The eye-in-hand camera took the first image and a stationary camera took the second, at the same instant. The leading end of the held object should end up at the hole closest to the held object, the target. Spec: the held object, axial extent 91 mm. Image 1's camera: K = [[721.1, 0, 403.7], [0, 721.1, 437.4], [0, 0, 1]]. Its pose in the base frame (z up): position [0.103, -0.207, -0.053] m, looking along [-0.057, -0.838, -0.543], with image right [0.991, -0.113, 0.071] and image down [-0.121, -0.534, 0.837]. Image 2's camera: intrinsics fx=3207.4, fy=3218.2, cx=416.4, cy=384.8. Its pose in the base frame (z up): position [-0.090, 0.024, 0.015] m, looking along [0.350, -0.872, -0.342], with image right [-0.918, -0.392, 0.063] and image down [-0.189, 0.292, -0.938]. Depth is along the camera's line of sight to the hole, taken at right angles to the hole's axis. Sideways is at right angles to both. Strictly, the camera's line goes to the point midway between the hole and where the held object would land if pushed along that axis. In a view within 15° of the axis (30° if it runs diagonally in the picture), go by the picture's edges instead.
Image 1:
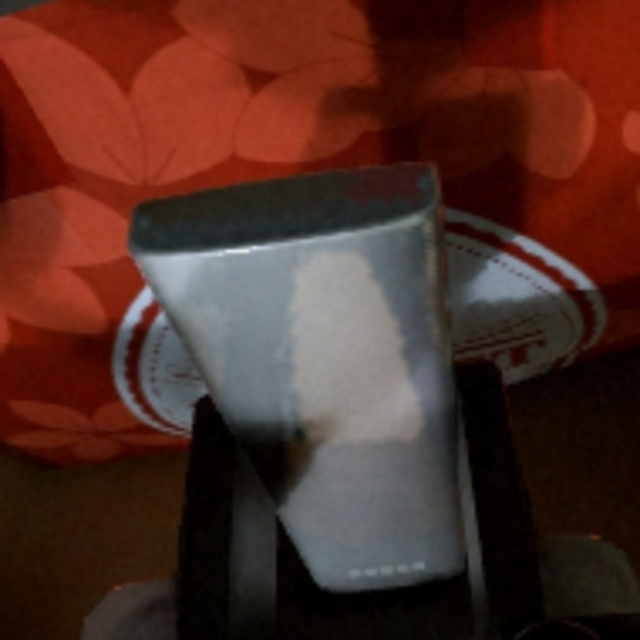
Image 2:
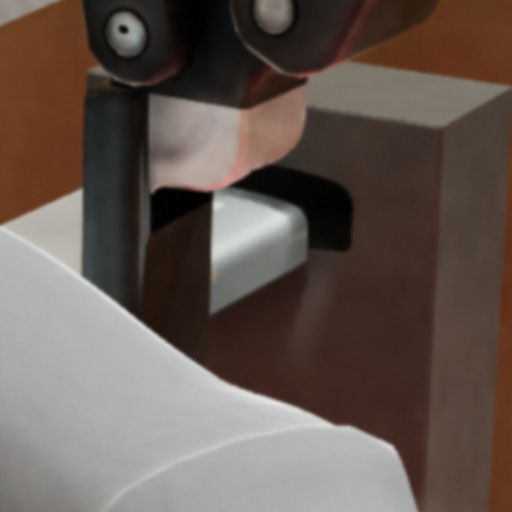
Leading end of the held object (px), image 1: (390, 565)
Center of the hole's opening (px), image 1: (370, 583)
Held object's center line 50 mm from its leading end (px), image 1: (351, 435)
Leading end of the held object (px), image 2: (204, 217)
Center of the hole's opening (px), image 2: (242, 199)
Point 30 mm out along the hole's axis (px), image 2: (136, 258)
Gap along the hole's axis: 1.7 mm
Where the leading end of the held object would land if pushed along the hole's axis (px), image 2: (210, 214)
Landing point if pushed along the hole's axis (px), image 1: (391, 568)
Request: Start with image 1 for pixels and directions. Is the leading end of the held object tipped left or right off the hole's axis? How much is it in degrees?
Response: Left, 1°
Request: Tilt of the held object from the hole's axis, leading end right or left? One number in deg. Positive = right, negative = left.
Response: -1
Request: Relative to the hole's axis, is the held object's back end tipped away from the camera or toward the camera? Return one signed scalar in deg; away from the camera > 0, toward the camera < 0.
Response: -1
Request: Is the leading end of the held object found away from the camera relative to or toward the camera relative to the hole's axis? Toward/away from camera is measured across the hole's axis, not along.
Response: Away
